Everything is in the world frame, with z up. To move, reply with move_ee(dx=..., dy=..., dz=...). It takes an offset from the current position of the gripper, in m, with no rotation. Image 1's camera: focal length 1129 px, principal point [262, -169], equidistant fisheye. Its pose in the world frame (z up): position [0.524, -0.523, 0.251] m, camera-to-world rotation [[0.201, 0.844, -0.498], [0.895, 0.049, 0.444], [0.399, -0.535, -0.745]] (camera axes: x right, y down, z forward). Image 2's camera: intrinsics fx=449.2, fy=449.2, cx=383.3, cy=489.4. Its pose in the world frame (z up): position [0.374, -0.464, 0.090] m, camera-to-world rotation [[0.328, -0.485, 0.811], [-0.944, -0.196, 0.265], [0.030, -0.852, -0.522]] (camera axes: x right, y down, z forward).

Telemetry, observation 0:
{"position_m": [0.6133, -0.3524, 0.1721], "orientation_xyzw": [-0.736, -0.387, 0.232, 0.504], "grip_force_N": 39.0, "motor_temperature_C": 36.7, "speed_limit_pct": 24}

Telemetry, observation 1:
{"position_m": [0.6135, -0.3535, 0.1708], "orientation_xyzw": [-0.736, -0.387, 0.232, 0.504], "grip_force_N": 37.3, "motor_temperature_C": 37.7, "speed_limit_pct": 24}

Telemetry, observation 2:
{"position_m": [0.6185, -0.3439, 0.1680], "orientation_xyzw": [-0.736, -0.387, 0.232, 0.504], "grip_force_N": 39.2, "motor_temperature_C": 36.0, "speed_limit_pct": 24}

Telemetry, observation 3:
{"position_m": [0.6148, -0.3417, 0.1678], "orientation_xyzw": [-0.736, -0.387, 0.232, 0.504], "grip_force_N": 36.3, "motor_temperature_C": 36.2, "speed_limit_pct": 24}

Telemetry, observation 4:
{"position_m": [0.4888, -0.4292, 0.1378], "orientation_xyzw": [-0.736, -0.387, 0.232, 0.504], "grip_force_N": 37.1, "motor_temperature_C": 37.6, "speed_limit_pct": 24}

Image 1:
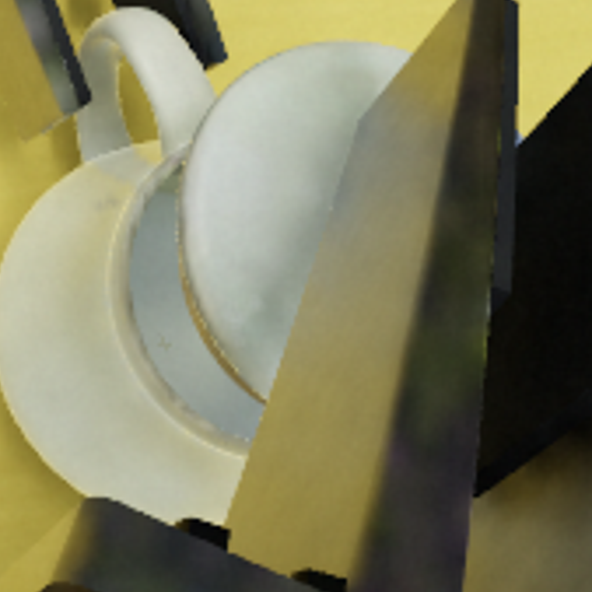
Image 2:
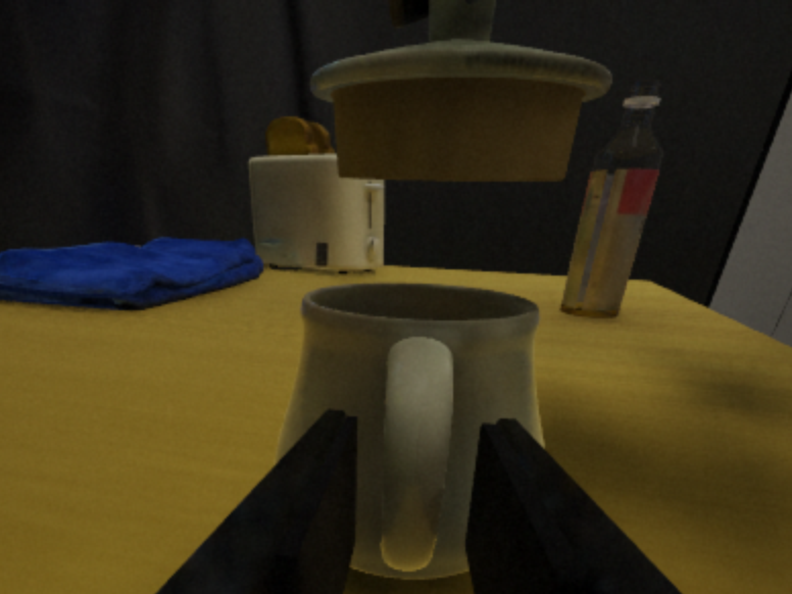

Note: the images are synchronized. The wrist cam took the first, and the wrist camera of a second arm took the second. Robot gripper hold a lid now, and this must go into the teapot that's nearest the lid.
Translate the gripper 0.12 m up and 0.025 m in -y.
move_ee(dx=0.0000, dy=-0.0250, dz=0.1200)

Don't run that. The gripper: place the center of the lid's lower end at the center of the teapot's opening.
move_ee(dx=-0.0021, dy=0.0046, dz=-0.0265)
